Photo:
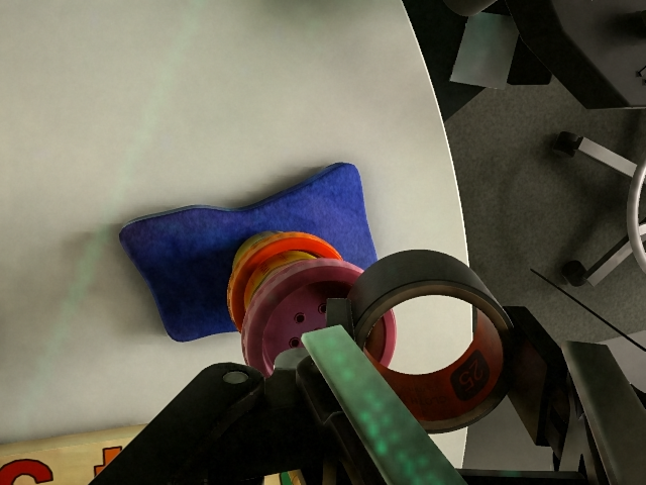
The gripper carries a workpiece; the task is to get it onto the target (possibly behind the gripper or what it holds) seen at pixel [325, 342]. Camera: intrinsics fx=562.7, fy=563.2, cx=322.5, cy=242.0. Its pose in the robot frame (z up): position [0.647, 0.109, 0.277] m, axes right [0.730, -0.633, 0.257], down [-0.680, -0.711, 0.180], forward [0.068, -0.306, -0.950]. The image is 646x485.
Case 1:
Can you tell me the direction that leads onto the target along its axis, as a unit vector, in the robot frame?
[0.00, 0.00, -1.00]
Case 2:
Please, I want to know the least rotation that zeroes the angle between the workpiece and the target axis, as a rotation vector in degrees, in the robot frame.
[5, 15, 0]
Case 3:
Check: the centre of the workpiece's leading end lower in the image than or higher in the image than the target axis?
Higher
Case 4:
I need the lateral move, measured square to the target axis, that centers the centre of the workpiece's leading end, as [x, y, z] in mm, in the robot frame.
[-25.9, 11.1, 0.0]
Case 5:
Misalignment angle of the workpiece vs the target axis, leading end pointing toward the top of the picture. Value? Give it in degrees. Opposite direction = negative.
6
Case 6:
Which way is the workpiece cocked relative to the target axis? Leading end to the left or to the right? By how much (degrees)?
Right, 15°
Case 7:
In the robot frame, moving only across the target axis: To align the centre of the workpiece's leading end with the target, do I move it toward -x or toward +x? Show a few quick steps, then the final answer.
Move to the right ≈ -26.8 mm, along [0.76, -0.66, 0.00]
Move toward the bottom of the picture ≈ 8.5 mm, along [-0.66, -0.76, 0.00]
x: -26.8 × 0.76 + 8.5 × -0.66 = -26.0 mm
Final answer: -x
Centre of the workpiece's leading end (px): (417, 319)
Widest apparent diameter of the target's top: 157 px
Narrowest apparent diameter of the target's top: 140 px
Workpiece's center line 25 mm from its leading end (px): (432, 358)
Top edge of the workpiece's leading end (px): (420, 247)
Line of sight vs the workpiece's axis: 26°
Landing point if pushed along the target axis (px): (404, 309)
